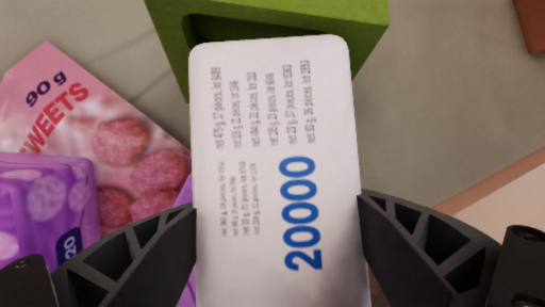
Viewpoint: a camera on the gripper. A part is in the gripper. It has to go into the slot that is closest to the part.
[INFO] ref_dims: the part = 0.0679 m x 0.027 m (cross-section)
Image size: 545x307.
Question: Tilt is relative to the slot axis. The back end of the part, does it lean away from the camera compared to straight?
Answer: Yes
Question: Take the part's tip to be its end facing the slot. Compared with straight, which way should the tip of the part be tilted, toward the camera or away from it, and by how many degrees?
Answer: Away from the camera, 12.5°
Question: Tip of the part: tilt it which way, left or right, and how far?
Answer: 9.3° to the right
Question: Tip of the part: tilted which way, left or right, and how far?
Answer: 9.3° to the left
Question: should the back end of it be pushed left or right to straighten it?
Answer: left
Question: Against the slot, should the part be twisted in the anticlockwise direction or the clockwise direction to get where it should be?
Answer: clockwise
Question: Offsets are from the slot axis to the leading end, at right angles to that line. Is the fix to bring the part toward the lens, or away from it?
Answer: Away from the lens, 9.8 mm.
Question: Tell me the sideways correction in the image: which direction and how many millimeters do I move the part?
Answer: Left, 5.0 mm
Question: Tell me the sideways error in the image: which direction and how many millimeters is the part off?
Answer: Right, 5.0 mm
